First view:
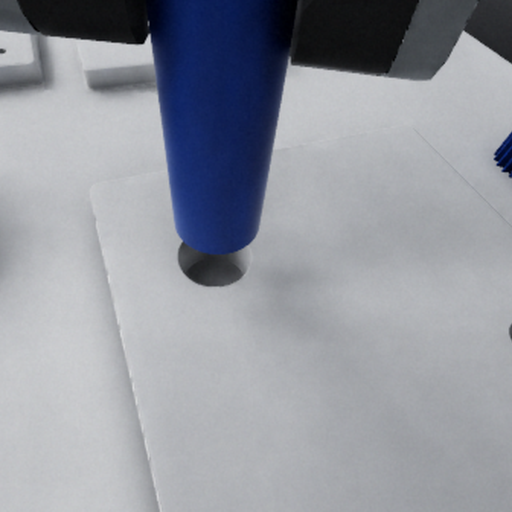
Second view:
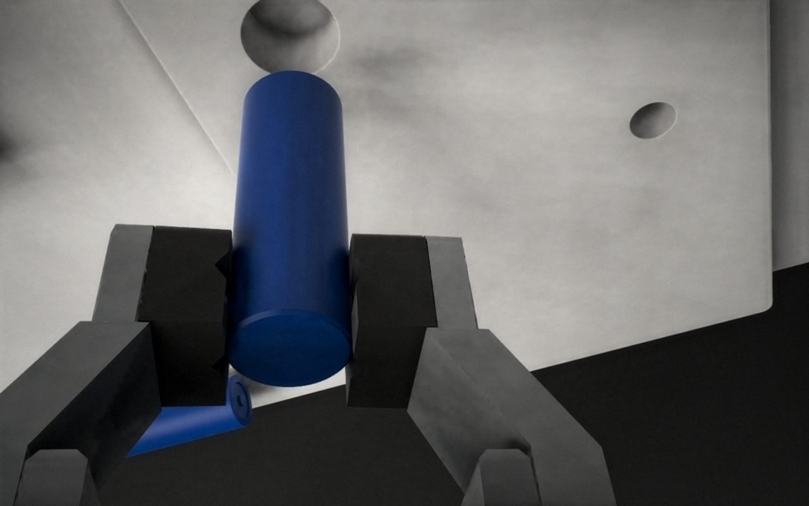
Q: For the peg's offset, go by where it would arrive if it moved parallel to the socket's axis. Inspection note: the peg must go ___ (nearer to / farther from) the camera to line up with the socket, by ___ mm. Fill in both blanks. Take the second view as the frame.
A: Nearer to, 3.3 mm
